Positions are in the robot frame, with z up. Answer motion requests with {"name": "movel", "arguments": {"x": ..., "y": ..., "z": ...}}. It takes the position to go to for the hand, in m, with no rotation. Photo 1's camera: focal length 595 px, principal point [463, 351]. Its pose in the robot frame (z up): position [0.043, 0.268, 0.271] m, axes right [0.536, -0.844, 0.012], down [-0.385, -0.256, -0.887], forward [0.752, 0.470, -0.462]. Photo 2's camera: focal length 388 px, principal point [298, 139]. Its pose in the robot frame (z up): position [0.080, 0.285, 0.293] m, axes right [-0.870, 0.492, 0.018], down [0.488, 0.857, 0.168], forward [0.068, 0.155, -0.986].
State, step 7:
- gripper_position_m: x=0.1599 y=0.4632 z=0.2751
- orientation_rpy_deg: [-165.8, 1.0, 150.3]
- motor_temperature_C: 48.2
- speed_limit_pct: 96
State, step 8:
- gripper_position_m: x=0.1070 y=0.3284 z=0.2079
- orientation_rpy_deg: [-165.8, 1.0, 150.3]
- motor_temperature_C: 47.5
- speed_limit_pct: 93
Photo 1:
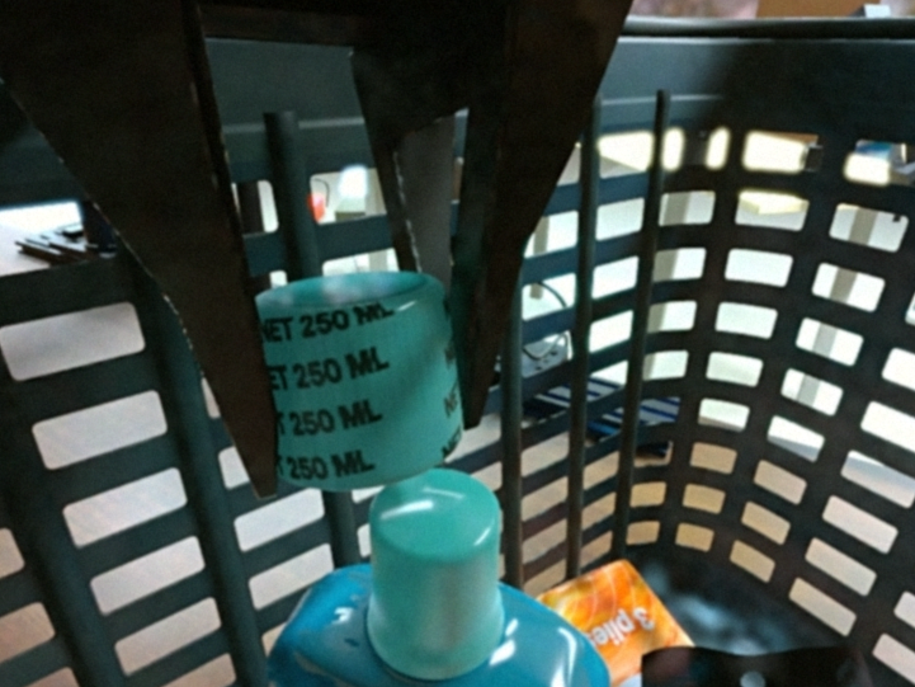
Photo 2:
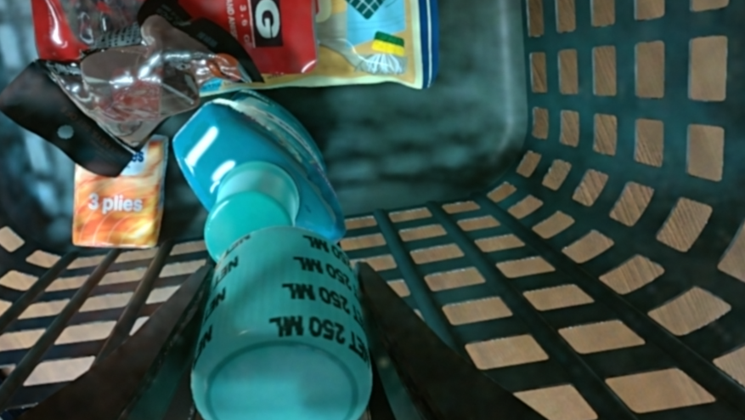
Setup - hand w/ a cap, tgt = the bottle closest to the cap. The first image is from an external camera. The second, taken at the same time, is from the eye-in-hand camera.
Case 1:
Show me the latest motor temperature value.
47.5 C
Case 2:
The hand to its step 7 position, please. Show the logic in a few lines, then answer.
Now at x=0.1070 y=0.3284 z=0.2079
Move by x=0.0529 y=0.1348 z=0.0672
x: 0.1070 + 0.0529 = 0.1599
y: 0.3284 + 0.1348 = 0.4632
z: 0.2079 + 0.0672 = 0.2751
Final answer: {"name": "movel", "arguments": {"x": 0.1599, "y": 0.4632, "z": 0.2751}}
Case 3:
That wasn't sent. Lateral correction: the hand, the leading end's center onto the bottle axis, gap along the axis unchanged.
{"name": "movel", "arguments": {"x": 0.1125, "y": 0.3184, "z": 0.2079}}
